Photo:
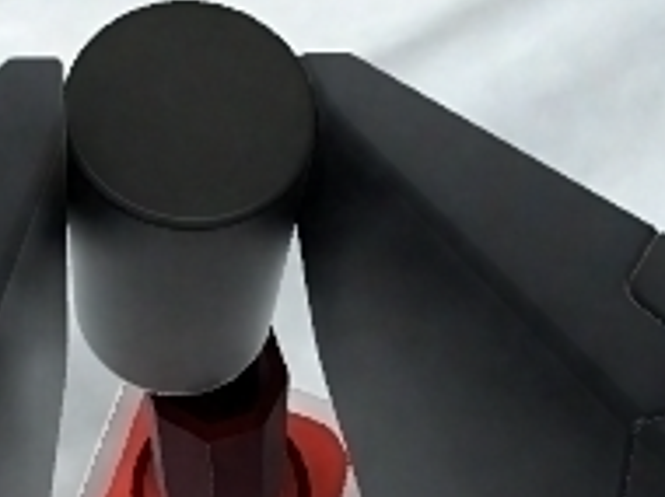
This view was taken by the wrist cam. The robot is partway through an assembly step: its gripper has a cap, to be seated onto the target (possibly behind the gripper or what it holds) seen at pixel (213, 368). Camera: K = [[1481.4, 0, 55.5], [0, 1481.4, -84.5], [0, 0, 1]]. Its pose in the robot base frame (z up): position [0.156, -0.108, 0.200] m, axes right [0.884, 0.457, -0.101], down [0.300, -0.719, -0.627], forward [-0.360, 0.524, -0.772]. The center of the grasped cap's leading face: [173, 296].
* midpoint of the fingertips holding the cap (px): [157, 124]
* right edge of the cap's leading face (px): [273, 293]
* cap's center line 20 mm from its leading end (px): [181, 198]
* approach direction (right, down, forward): [0.10, 0.63, 0.77]
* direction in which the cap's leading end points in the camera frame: [0.04, 0.57, 0.82]
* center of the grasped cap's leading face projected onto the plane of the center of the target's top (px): [176, 327]
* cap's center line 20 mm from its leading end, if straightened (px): [162, 180]
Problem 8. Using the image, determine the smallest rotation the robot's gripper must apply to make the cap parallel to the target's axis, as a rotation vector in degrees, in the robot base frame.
[-2, -5, 0]
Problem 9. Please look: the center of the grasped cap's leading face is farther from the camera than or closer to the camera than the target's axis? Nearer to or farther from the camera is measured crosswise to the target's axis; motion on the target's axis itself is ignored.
farther
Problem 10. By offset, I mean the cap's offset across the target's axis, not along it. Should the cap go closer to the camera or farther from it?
Closer
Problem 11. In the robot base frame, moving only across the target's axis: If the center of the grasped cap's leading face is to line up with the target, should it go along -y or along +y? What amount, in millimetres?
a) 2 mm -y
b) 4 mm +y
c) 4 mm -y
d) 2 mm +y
a
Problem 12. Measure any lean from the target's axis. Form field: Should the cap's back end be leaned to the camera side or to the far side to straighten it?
The back end should be leaned 4° to the far side.
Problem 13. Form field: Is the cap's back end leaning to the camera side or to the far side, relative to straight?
The back end leans 4° to the camera side.
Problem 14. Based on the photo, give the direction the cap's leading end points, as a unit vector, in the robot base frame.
[-0.09, 0.04, -1.00]
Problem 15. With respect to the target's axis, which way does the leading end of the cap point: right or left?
left
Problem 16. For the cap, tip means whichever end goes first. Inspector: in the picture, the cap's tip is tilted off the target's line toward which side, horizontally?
Left
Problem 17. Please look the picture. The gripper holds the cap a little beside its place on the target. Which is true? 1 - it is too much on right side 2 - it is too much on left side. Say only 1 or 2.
2
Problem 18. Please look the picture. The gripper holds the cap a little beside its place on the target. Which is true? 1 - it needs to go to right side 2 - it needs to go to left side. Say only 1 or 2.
1
